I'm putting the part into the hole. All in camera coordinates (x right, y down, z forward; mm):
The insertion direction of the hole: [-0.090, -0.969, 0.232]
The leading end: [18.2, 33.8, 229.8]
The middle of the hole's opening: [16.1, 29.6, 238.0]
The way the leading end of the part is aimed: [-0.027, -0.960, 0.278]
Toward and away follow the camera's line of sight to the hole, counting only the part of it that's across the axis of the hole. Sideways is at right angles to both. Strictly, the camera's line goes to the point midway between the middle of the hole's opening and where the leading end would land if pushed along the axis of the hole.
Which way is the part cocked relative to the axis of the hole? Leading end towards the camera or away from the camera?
Away

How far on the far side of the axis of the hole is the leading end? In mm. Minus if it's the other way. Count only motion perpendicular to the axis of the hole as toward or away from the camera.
-6.8

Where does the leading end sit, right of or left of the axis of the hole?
Right

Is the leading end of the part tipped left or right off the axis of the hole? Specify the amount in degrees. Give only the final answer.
3 degrees right
